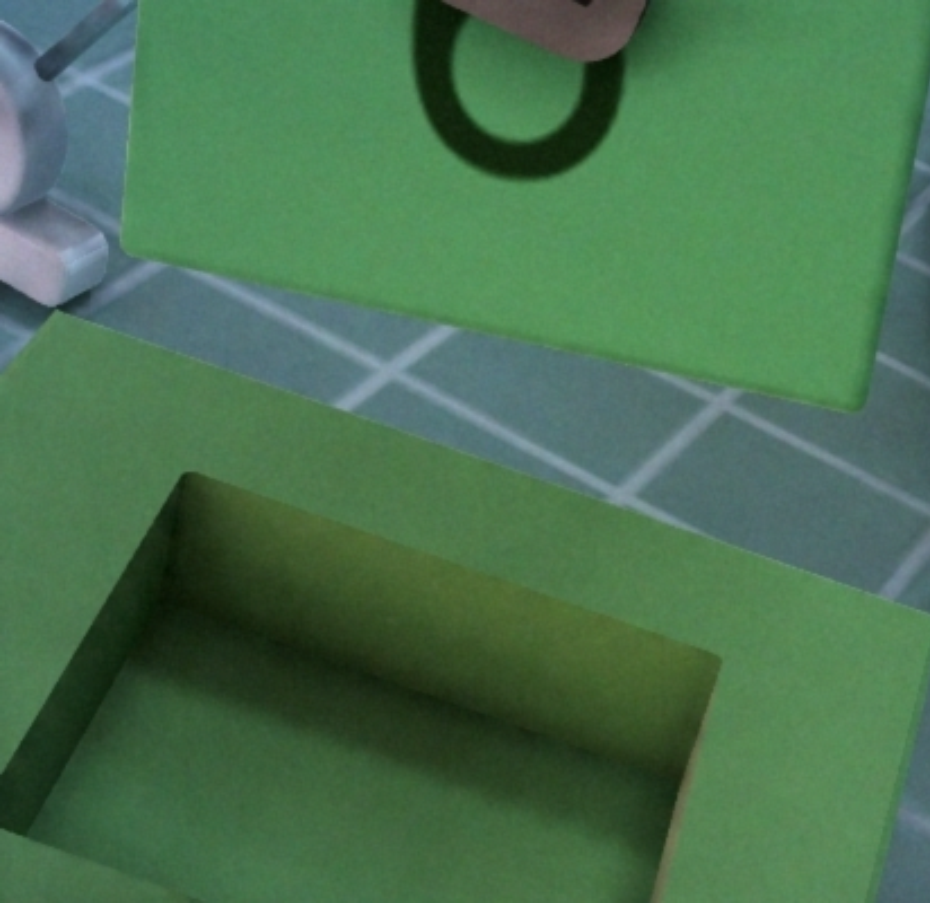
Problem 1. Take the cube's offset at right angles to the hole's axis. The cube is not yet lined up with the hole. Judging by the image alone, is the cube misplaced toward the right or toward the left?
Toward the right
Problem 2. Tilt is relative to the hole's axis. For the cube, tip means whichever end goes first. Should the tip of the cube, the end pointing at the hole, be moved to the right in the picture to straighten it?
No
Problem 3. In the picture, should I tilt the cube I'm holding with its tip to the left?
Yes
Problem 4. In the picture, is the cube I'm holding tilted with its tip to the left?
No
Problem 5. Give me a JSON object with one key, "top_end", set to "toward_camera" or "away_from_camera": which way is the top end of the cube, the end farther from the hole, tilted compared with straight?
{"top_end": "away_from_camera"}
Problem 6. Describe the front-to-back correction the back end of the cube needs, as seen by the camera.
Leaning toward the camera
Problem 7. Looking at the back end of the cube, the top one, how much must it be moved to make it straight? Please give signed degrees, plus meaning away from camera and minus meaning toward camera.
-11°
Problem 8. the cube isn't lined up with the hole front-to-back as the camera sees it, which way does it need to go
back, away from the camera
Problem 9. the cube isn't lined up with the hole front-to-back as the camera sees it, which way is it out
forward, toward the camera
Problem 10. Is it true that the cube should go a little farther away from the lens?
Yes
